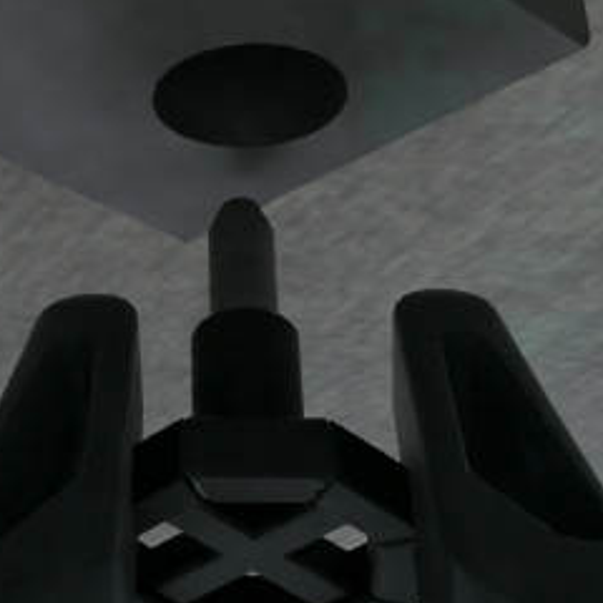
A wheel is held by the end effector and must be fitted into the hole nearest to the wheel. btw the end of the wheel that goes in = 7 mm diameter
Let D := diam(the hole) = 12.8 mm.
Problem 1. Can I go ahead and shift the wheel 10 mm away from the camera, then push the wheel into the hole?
No. That move goes the wrong way. Swing the wheel's back end 11° away from the camera, pivoting on its leading end. Shift the wheel 10 mm toward the camera. Then push it straight in.
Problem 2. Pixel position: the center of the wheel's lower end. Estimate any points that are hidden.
(240, 207)
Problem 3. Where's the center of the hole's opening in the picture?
(249, 97)
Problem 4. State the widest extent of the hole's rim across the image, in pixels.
196 px
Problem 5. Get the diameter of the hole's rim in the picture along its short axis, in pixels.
104 px
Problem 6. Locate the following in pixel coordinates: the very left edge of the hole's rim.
(152, 103)
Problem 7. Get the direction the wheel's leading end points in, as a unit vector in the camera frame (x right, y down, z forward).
[0.04, -0.68, 0.73]
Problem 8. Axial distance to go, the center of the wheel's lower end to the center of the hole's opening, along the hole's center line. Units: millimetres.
3 mm
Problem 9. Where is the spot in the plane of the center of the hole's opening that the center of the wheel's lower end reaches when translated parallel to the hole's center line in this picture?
(238, 173)
